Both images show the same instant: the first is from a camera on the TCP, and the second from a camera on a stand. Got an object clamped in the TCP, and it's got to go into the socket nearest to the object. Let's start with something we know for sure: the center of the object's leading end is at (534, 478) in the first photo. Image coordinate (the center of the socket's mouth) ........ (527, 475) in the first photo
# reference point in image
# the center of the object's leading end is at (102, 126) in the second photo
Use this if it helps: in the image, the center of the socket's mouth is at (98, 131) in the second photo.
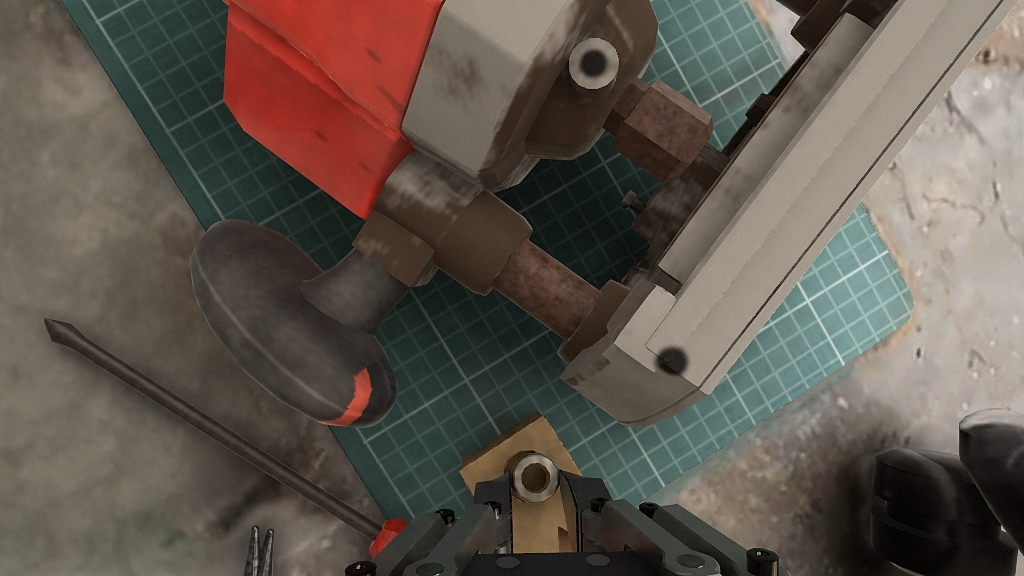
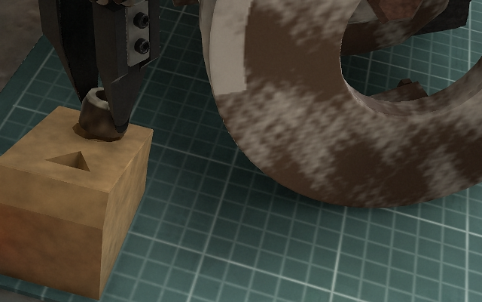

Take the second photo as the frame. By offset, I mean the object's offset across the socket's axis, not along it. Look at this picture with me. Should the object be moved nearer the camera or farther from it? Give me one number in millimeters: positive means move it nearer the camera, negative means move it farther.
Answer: -2.8 mm

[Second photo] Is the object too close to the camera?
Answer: Yes.

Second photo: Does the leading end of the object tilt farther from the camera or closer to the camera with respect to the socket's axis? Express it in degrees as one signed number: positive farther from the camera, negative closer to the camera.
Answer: 4

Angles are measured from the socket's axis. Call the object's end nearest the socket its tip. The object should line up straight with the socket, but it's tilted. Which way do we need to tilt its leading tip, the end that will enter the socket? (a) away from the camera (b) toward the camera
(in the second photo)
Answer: b
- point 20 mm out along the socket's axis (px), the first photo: (524, 475)
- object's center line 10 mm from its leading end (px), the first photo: (535, 478)
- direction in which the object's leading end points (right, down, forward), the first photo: [-0.01, 0.31, 0.95]
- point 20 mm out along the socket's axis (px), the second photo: (105, 84)
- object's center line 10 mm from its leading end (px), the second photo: (107, 103)
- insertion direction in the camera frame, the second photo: [-0.21, 0.90, 0.37]
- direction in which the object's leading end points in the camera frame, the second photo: [-0.27, 0.87, 0.42]
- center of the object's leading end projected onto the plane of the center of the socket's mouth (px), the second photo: (101, 134)
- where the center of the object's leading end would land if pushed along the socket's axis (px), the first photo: (534, 478)

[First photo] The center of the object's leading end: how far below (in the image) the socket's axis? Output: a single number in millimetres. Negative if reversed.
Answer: 0.9
